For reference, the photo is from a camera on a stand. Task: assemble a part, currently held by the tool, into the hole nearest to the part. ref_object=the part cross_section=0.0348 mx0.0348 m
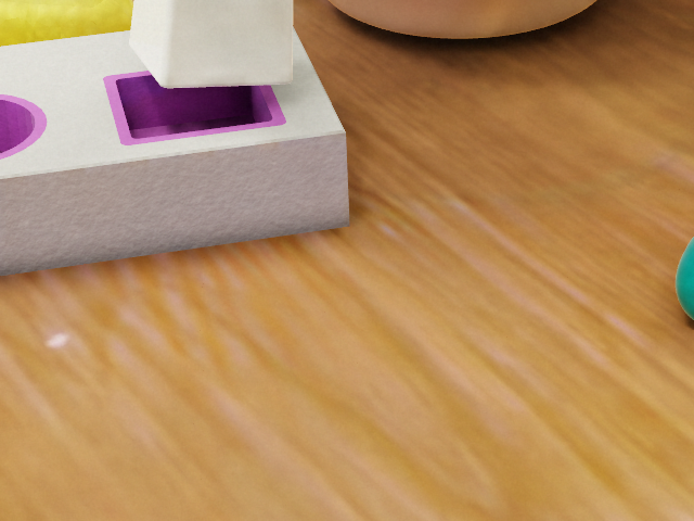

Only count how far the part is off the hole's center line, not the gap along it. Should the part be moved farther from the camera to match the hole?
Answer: No

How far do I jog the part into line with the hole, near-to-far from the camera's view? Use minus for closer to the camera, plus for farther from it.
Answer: -4.0 mm

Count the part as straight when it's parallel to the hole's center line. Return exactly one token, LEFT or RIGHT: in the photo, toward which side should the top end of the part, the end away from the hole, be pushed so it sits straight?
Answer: LEFT

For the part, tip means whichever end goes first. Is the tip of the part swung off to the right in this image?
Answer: No.

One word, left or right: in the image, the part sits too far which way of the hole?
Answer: right

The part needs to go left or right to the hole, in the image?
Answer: Left

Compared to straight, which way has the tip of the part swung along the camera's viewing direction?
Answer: Toward the camera

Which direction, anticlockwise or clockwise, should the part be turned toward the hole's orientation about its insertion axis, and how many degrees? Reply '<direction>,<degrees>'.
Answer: clockwise,6.9
